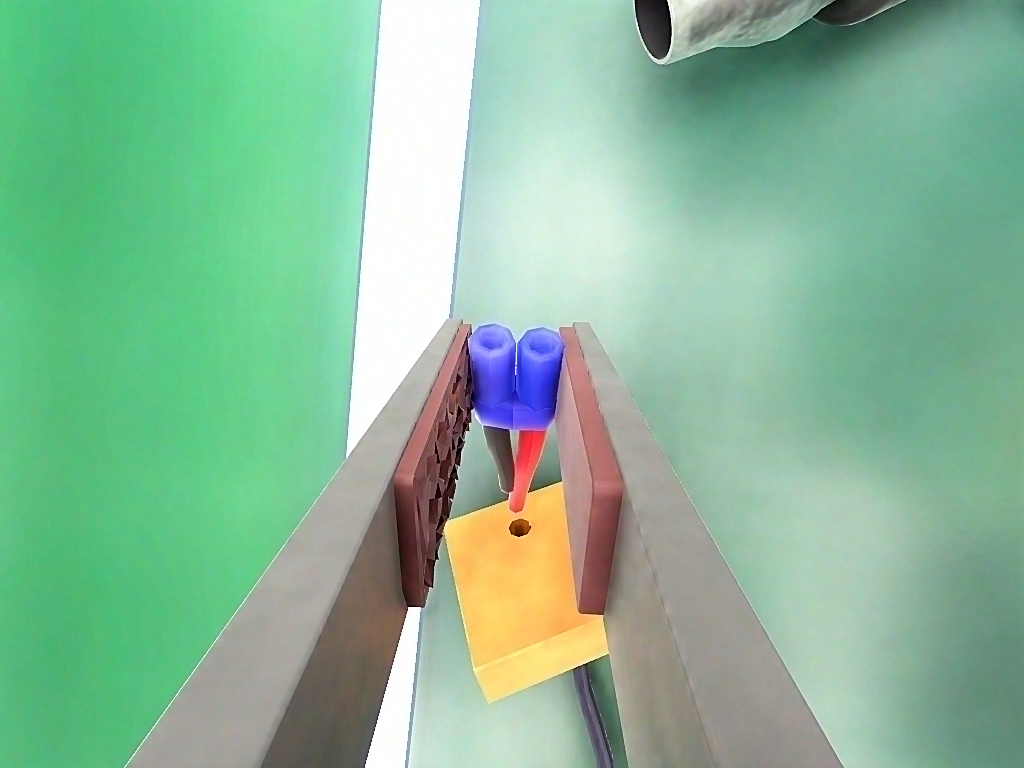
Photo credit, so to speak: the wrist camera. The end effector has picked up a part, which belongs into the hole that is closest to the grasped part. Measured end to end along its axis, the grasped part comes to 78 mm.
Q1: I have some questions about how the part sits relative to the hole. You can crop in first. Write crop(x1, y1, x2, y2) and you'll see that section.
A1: crop(450, 410, 610, 570)
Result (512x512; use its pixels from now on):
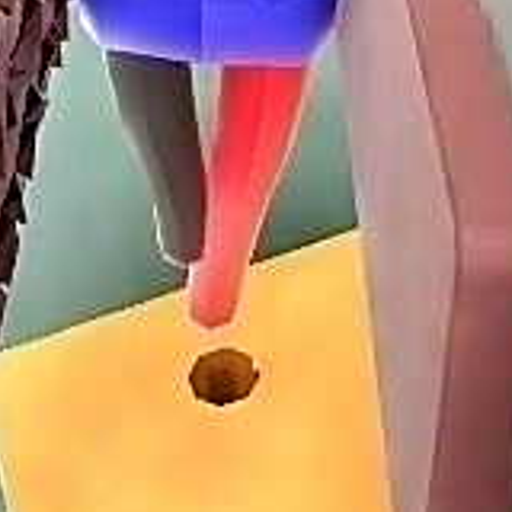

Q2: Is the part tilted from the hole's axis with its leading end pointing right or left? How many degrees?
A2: Left, 6°

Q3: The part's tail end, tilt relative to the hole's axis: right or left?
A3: Right

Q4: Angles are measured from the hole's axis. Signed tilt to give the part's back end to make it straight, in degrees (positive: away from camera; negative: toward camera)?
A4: +18°

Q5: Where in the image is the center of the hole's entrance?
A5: (223, 376)

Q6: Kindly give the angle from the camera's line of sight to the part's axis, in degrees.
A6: 22°

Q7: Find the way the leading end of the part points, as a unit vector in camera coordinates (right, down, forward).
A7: [-0.01, 0.61, 0.79]

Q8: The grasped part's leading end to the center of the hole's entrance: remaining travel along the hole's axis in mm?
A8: 10.2 mm

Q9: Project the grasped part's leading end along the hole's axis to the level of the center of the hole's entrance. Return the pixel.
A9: (226, 377)
